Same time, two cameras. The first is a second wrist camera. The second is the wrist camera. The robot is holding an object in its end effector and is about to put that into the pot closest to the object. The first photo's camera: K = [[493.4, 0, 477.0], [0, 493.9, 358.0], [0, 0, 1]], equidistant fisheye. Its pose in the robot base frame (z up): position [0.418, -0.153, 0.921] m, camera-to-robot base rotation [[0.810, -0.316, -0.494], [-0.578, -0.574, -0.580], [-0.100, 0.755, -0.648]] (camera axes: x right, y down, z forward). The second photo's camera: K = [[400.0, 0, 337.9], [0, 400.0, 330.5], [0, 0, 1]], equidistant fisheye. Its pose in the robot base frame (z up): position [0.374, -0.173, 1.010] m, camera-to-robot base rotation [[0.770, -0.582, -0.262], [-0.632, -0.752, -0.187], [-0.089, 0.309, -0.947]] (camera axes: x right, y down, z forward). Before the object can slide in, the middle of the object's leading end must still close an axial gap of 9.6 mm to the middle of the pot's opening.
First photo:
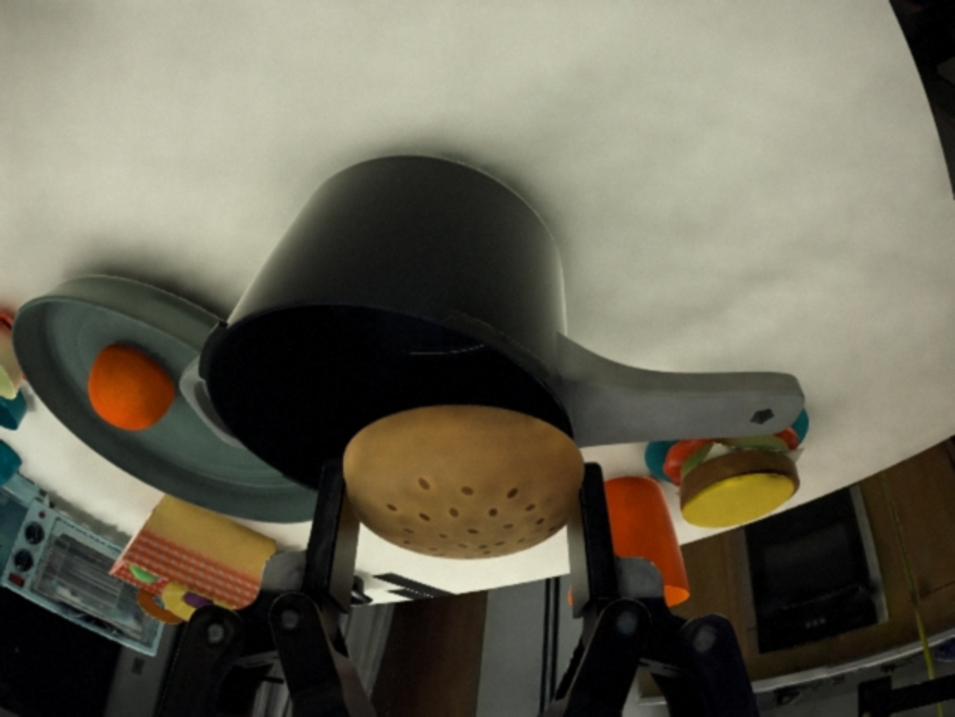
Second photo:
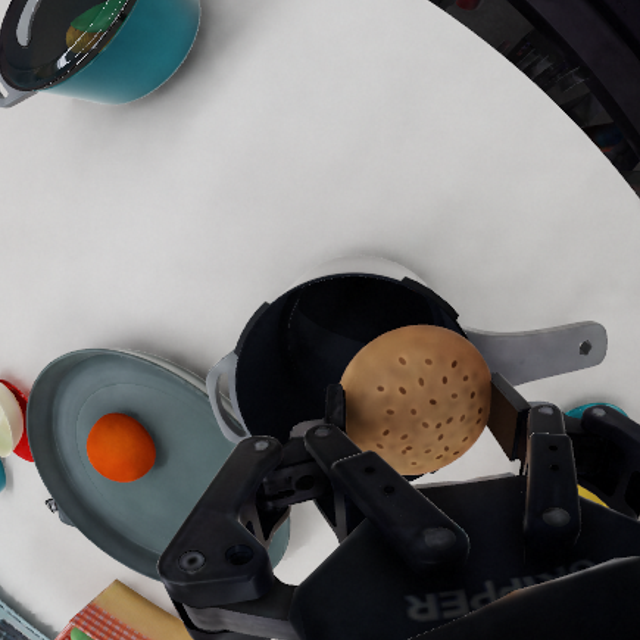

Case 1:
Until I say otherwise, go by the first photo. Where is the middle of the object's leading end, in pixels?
(463, 472)
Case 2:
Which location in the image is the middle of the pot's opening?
(381, 439)
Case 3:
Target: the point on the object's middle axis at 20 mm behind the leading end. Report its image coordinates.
(459, 539)
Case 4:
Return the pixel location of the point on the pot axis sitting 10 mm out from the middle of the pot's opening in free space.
(374, 468)
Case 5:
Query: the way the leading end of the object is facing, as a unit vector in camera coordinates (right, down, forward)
[0.03, -0.76, 0.65]
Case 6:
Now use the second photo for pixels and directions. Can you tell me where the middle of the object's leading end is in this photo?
(414, 400)
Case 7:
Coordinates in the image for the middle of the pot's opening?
(355, 397)
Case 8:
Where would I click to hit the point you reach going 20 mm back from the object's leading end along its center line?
(422, 423)
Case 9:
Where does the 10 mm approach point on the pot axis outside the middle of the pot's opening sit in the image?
(354, 407)
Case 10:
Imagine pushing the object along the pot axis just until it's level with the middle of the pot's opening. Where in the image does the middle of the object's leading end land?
(412, 390)
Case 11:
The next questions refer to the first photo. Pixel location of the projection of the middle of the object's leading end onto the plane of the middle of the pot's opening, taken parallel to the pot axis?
(467, 443)
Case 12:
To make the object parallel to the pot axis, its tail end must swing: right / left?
left
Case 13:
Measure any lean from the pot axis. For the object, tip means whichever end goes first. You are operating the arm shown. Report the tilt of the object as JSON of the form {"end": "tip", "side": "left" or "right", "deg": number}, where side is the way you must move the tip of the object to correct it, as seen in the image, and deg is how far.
{"end": "tip", "side": "right", "deg": 4}
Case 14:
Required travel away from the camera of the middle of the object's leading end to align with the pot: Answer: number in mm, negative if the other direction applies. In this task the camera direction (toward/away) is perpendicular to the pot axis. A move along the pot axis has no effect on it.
7.5
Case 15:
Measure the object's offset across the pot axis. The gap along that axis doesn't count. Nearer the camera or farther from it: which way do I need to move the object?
Farther from it.
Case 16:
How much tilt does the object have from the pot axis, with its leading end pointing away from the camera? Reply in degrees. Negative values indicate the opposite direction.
1
